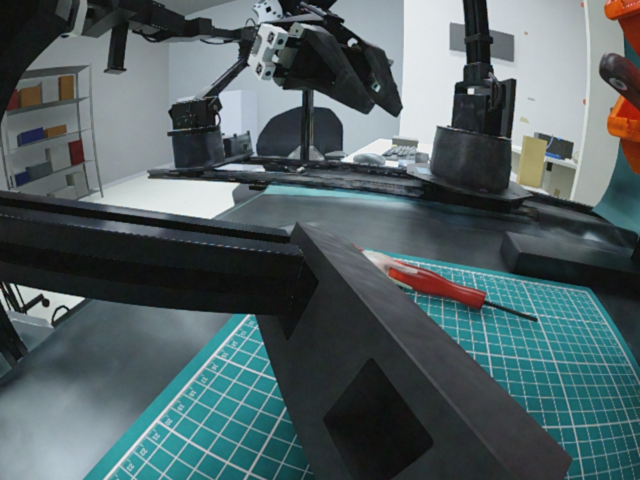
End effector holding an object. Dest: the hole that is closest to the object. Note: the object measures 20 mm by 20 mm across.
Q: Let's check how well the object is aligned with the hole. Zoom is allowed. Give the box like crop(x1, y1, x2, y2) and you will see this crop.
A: crop(100, 70, 440, 410)
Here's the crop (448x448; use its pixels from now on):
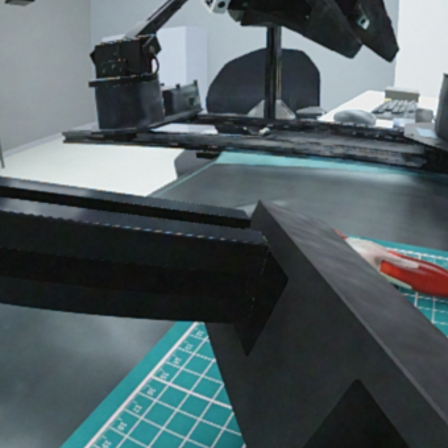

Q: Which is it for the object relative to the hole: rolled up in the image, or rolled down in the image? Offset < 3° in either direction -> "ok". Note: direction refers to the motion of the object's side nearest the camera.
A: ok

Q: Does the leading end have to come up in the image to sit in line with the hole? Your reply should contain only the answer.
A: No

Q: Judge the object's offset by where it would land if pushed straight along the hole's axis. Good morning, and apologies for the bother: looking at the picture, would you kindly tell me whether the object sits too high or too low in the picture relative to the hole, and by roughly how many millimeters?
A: Too high, by 6 mm

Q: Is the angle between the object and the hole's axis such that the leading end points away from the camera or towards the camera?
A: Towards

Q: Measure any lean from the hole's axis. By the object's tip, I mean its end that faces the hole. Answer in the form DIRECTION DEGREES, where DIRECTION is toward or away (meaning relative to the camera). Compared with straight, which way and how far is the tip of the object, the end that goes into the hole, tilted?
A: toward 5.1
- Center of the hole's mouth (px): (252, 293)
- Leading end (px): (244, 264)
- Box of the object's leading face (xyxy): [226, 208, 269, 325]
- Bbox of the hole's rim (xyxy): [224, 232, 289, 358]
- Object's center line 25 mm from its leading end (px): (135, 253)
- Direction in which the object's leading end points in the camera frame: [0.89, 0.12, 0.44]
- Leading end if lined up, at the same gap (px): (235, 289)
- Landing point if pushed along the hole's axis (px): (261, 269)
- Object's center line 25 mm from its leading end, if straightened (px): (139, 235)
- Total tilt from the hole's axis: 10.2°
